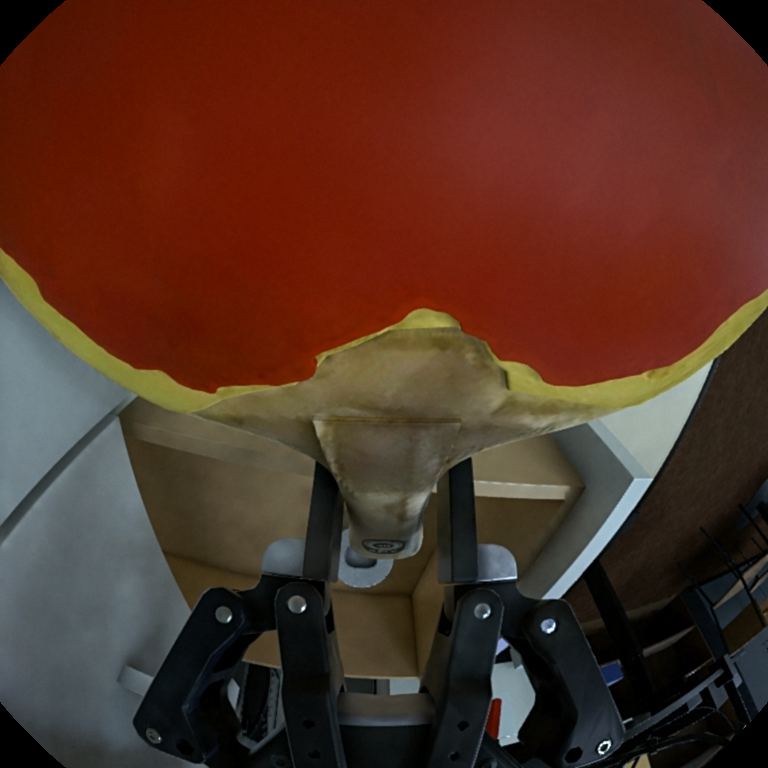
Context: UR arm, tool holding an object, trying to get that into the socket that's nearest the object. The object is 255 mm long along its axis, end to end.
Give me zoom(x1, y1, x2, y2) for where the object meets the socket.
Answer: zoom(240, 370, 480, 610)
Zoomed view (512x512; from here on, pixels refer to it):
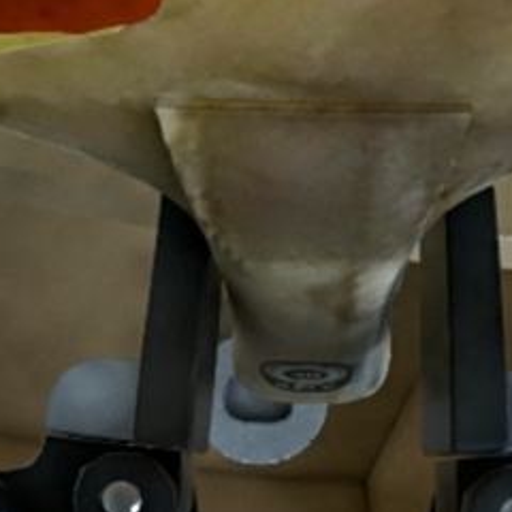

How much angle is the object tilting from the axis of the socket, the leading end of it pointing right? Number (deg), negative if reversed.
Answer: 5

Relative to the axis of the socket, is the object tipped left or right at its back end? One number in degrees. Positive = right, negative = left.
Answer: -5

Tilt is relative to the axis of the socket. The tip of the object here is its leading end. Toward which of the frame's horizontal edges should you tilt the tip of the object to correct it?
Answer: Toward the top edge

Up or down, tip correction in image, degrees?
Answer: Up 9°

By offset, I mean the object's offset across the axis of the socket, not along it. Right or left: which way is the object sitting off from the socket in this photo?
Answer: right

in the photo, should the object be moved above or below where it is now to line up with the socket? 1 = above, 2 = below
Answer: 2

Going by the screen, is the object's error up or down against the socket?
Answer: The error is up on the screen.
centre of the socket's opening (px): (259, 397)
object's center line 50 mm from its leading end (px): (320, 272)
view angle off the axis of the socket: 3°
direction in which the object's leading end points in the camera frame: [-0.02, 0.62, 0.78]
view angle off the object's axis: 14°

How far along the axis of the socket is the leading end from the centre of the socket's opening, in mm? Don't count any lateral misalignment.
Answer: Can't tell exactly from nearly end-on: probably 190 to 227 mm. A look from the side would settle it.
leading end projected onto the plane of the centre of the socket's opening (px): (264, 384)
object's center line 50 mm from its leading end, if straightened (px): (347, 320)
